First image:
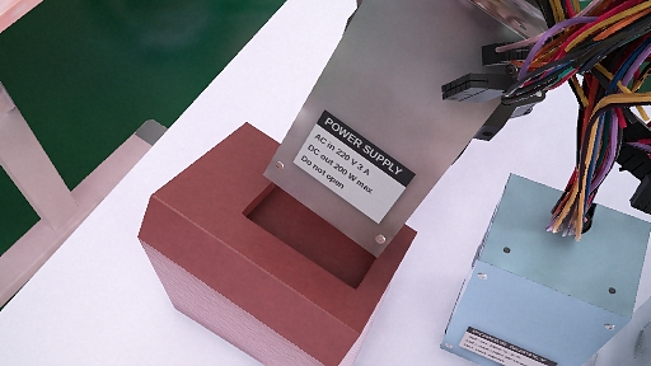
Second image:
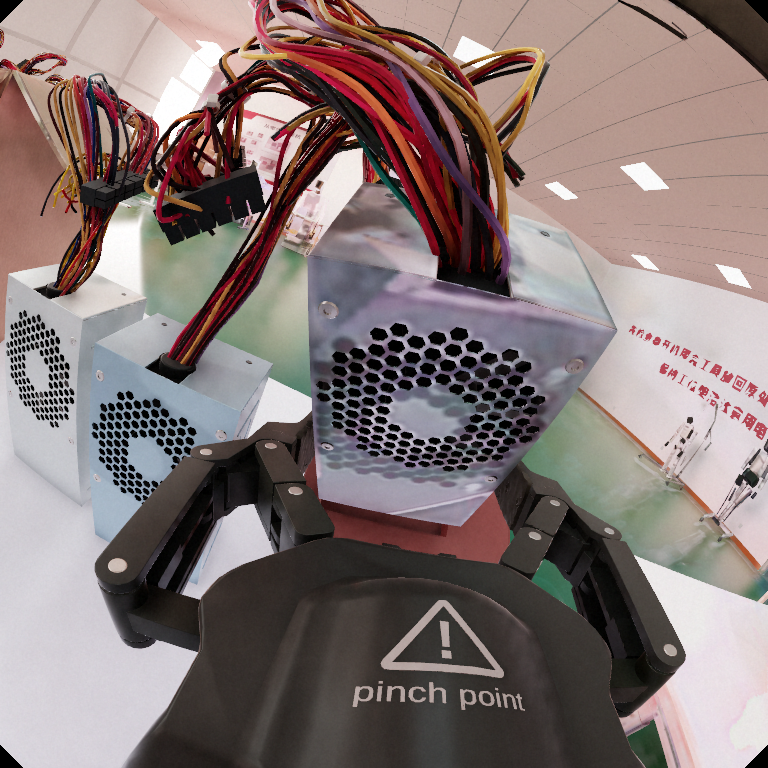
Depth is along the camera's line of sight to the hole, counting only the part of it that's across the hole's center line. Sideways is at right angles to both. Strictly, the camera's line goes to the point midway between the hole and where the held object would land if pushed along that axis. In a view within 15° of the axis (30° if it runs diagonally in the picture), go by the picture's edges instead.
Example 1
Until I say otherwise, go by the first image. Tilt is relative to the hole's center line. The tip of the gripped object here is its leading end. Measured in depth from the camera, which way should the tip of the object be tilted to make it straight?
Away from the camera

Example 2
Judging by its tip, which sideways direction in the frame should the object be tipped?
Right

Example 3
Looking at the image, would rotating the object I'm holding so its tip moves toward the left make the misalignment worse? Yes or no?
Yes

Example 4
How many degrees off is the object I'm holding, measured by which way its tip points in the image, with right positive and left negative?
-4.1°

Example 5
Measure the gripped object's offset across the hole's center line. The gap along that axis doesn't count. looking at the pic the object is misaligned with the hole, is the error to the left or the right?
to the right

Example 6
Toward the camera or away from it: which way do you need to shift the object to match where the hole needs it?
Toward

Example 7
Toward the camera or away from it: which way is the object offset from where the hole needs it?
Away
